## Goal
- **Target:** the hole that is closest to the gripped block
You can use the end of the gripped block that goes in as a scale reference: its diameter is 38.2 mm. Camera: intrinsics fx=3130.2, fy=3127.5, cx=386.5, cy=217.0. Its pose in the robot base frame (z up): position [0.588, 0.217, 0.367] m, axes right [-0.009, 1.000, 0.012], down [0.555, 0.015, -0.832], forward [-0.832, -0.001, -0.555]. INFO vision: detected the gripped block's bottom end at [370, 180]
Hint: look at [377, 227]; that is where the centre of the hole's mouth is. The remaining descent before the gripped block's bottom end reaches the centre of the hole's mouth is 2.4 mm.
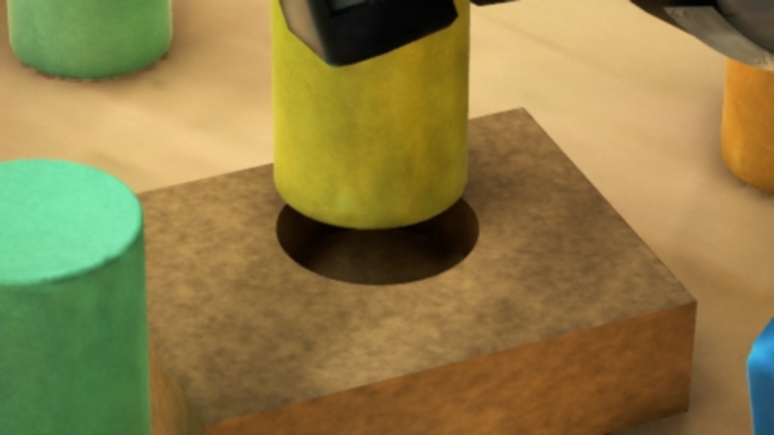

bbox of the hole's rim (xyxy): [276, 172, 479, 285]
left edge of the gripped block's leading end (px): [273, 179]
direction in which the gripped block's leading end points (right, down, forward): [-0.01, 0.85, 0.53]
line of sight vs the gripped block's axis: 59 degrees
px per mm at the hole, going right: 5.1
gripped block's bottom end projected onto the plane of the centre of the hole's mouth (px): [370, 190]
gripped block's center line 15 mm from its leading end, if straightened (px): [371, 116]
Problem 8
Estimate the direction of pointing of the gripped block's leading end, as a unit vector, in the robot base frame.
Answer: [0.03, 0.00, -1.00]
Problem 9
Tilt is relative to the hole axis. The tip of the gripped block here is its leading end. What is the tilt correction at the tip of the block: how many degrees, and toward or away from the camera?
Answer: 2° away from the camera
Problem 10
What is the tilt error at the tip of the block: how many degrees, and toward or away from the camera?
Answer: 2° toward the camera
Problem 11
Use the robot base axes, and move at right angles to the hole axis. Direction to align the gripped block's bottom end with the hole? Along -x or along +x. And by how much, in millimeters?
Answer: 13 mm +x
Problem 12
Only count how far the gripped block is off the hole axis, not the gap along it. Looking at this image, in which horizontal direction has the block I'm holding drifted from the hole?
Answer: To the left.
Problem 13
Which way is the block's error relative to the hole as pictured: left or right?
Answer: Left
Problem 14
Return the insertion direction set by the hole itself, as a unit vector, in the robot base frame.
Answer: [0.00, 0.00, -1.00]
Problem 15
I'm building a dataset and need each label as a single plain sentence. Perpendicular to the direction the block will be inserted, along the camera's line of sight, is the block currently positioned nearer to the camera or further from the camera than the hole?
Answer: It is positioned further from the camera.
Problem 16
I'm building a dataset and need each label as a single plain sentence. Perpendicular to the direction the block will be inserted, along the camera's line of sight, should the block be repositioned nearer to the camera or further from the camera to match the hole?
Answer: It should be repositioned nearer to the camera.
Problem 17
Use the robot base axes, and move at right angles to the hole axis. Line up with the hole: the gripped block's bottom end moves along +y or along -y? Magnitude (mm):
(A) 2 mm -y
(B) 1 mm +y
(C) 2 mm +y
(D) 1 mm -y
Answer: C
